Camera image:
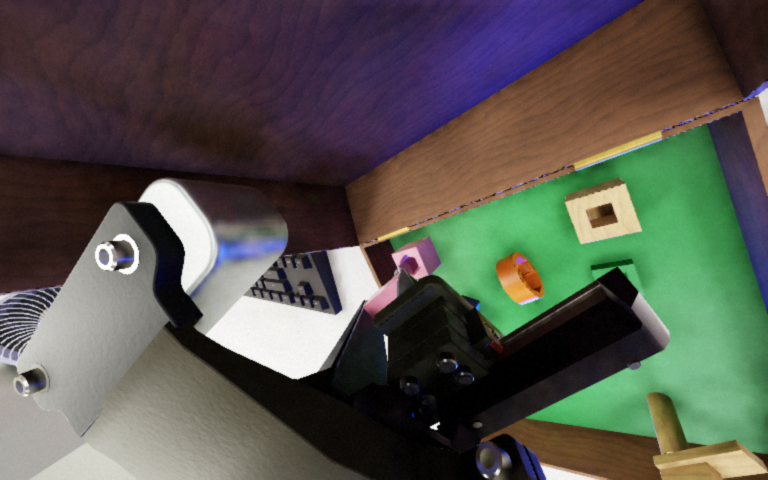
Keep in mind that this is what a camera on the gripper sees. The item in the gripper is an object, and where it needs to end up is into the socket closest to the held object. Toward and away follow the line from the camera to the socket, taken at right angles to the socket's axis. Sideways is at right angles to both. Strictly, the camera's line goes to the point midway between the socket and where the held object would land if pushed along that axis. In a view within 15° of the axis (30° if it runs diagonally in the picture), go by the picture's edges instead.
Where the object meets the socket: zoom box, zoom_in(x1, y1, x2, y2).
zoom_in(350, 220, 450, 320)
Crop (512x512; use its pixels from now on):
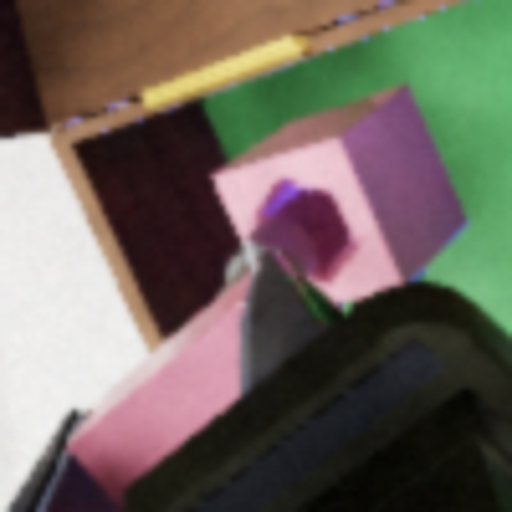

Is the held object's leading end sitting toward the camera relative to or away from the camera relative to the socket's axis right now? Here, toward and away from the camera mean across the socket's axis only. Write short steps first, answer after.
Leading end at (280,253), socket at (305,231)
Gap along the axis ≈ 3.0 mm
Pushed straight in, it lands at (289,245)
Its miss has a component of 21.0 px away from the camera
Scale that way ≈ 4.88 px/mm
Offset = 21.0 / 4.88 = 4.3 mm
Final answer: away

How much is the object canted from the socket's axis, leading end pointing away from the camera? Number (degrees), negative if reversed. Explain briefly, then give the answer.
Leading end at (280,253)
50 mm back along its center line: (207,373)
If it were straight, that would be at (92,410)
The difference has a component of 92.1 px toward the camera
At about 5.34 px/mm, that's 92.1 / 5.34 = 17.2 mm
Its rear end leans asin(17.2 / 50) = 20° that way, so its leading end points away from the camera
Final answer: 20
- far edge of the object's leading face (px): (255,275)
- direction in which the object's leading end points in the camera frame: [0.26, -0.20, 0.95]
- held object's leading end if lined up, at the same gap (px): (296,238)
